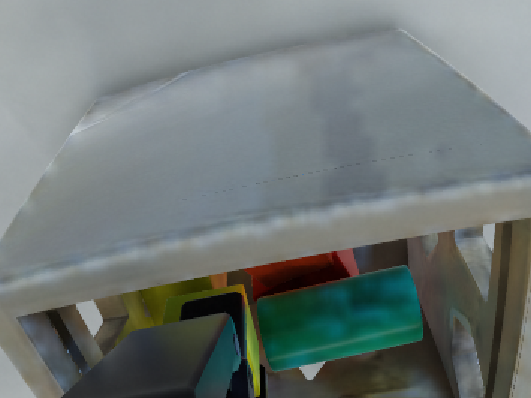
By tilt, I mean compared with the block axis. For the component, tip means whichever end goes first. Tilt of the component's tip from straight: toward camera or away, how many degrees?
Away, 3°
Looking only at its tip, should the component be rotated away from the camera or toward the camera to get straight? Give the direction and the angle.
Toward the camera, 3°
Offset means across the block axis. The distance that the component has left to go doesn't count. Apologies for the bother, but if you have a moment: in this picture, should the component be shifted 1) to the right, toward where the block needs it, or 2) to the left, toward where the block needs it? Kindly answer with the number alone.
2
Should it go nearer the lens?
No
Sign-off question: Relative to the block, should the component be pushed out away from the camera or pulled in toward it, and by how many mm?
Out away from the camera, 3 mm
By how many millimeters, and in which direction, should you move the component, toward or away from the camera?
3 mm away from the camera
